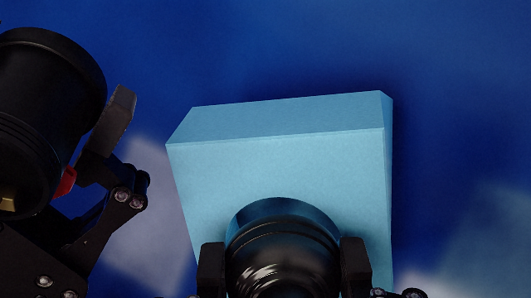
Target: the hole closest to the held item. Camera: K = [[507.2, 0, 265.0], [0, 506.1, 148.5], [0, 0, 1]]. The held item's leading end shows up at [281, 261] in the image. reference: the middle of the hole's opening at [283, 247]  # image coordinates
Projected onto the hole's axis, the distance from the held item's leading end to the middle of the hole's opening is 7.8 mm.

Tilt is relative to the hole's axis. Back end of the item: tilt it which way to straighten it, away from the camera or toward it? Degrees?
Away from the camera, 2°
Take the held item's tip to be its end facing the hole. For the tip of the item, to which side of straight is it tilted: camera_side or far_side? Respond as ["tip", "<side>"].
["tip", "far_side"]
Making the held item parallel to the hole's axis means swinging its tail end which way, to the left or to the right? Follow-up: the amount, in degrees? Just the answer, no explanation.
Left, 10 deg
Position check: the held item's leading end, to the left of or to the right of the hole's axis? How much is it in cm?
0.0 cm
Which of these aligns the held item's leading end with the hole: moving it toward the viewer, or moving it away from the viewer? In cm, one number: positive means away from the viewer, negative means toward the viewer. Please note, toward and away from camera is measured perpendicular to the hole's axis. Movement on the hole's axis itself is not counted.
0.0
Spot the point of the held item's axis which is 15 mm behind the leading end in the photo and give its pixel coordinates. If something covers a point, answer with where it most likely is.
[283, 291]
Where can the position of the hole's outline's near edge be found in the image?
[293, 198]
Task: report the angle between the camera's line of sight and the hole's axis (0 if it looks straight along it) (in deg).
39 deg
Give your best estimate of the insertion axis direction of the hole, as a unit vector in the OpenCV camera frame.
[0.15, -0.45, 0.88]
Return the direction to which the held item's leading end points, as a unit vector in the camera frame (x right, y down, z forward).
[-0.02, -0.45, 0.89]
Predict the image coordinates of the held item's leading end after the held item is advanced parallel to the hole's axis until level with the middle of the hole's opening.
[284, 247]
